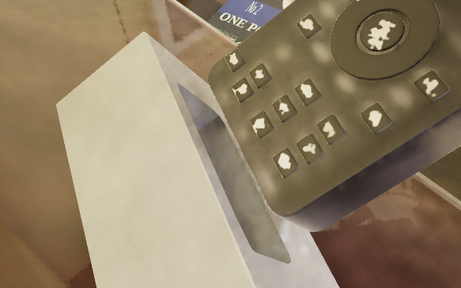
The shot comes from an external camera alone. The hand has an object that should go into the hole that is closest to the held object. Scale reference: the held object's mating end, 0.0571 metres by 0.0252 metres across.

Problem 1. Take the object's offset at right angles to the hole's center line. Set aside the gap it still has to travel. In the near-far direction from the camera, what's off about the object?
It's too far from the camera.
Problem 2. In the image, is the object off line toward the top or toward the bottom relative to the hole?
Toward the top
